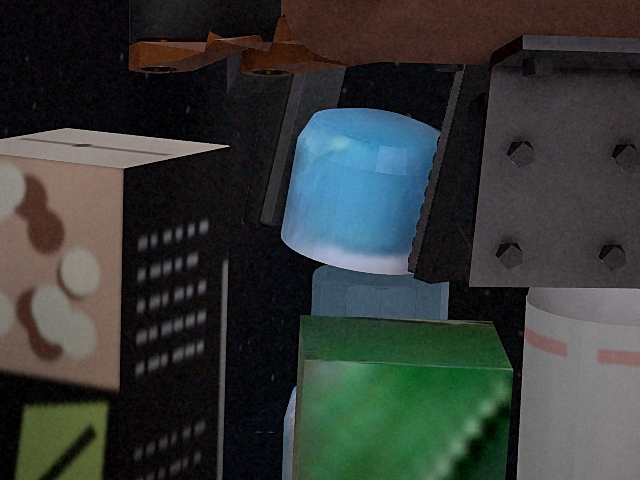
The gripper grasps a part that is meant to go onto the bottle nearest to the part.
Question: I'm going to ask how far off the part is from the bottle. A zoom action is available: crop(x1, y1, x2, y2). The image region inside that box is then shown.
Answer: crop(210, 50, 490, 330)
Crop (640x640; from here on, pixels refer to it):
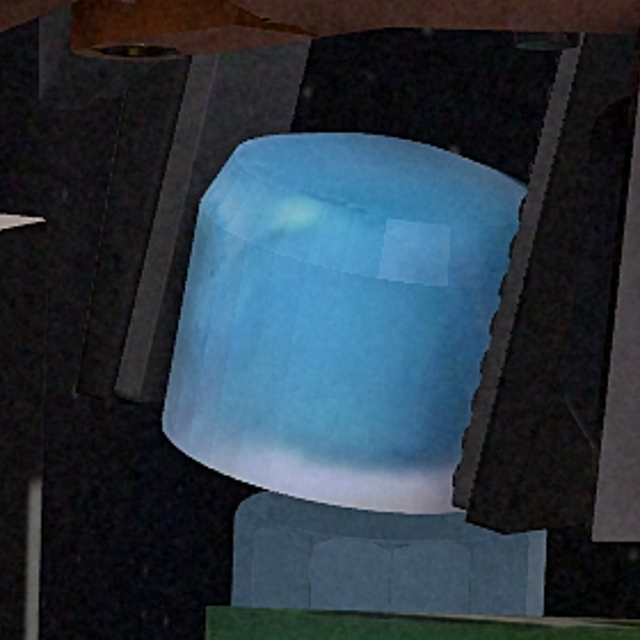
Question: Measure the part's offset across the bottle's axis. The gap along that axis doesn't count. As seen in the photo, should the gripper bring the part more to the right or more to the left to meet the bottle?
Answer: It should bring it more to the right.
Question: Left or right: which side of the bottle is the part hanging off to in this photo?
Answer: left
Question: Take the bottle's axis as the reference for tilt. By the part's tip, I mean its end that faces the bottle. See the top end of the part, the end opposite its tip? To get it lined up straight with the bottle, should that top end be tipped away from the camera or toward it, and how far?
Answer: Away from the camera, 7 degrees.
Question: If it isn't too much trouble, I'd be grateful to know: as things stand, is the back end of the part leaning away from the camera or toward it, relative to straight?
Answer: Toward
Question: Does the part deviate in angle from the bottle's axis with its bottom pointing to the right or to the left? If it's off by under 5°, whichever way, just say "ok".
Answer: left
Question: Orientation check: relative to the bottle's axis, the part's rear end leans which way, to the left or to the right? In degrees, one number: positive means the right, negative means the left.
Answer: 8
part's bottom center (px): [341, 450]
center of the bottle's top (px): [391, 511]
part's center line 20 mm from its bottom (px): [373, 271]
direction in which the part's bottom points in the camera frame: [-0.16, 0.94, 0.29]
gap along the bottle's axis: 5.8 mm
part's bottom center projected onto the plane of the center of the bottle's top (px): [339, 503]
